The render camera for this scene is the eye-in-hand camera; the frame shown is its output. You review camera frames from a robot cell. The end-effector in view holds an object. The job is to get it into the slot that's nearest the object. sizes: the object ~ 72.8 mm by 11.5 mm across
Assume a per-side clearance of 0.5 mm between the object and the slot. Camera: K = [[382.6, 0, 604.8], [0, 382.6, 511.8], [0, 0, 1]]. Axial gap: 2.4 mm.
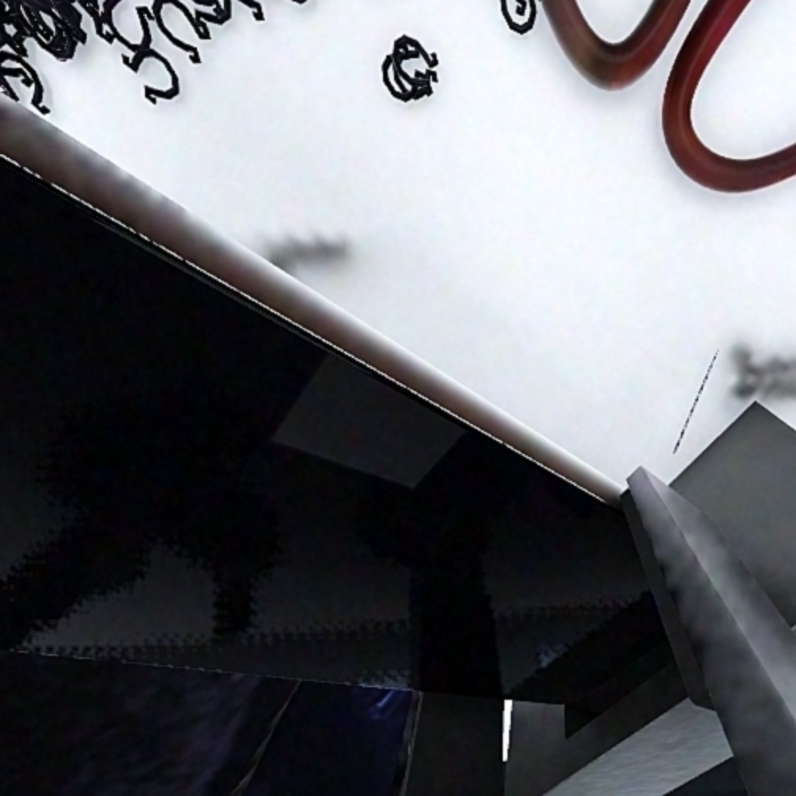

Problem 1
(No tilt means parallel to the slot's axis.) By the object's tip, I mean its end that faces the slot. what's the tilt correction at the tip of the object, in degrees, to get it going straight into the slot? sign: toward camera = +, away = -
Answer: +10°

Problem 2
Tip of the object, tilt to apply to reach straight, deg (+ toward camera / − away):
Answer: 10°

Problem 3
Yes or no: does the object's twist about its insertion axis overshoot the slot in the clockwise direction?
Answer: Yes

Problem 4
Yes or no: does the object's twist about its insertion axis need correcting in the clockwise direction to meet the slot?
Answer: No

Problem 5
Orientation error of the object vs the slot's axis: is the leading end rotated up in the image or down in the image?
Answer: Up

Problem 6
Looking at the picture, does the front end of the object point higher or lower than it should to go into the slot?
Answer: higher

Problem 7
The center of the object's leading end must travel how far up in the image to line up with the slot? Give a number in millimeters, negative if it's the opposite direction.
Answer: -8

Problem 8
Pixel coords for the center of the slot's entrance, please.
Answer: (638, 664)

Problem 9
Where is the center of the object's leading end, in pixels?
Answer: (643, 636)

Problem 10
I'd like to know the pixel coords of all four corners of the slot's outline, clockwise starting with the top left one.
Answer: (564, 703), (723, 577), (741, 611), (565, 740)

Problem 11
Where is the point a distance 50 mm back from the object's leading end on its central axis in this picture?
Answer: (505, 595)

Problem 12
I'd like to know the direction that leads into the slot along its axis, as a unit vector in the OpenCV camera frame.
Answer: [0.75, 0.49, 0.45]

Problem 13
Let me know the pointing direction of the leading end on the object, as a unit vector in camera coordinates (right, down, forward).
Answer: [0.69, 0.38, 0.61]

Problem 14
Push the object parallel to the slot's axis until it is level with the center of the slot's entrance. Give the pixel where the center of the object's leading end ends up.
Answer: (649, 638)
